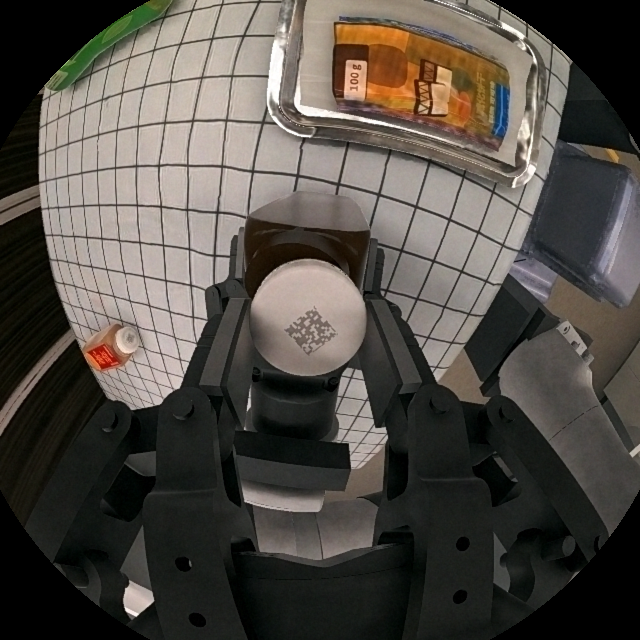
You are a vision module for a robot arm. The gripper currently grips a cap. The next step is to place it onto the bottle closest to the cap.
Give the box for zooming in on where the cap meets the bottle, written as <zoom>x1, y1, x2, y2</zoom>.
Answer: <zoom>210, 200, 400, 390</zoom>
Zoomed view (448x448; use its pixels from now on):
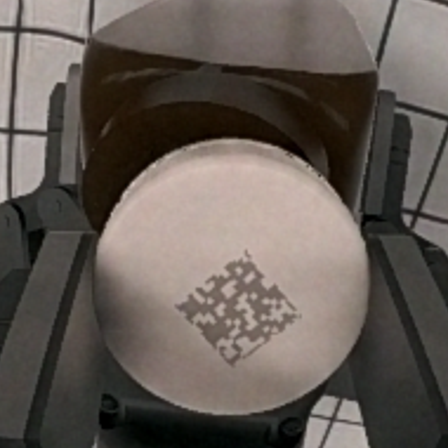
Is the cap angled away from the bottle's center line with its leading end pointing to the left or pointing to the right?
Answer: left
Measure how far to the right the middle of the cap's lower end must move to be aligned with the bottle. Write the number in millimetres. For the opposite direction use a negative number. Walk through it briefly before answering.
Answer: Leading end at [229, 266], bottle at [198, 241]
Gap along the axis ≈ 7.1 mm
Pushed straight on, it lands at [234, 241]
Its miss has a component of 35.2 px to the right
Scale that way ≈ 6.16 px/mm
Offset = 35.2 / 6.16 = 5.7 mm
Answer: -5.7
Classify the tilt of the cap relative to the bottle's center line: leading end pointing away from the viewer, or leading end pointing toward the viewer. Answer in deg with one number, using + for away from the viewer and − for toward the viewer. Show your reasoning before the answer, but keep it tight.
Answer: If it were straight, the cap would be seen about 34° from end-on
It's seen about 19° from end-on
Its back end leans 34 - 19 = 15° toward the viewer, so its leading end points away from the viewer
Answer: +15
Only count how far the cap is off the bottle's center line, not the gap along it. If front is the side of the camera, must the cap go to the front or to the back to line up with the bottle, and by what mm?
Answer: To the back, 1.5 mm.
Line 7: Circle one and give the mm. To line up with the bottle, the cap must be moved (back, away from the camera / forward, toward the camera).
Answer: Back, away from the camera, 1.5 mm
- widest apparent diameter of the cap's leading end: 252 px
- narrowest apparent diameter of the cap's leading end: 238 px
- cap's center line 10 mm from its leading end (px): [231, 289]
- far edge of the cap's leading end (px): [205, 375]
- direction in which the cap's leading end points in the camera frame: [-0.07, -0.35, 0.93]
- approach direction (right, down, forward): [0.06, -0.57, 0.82]
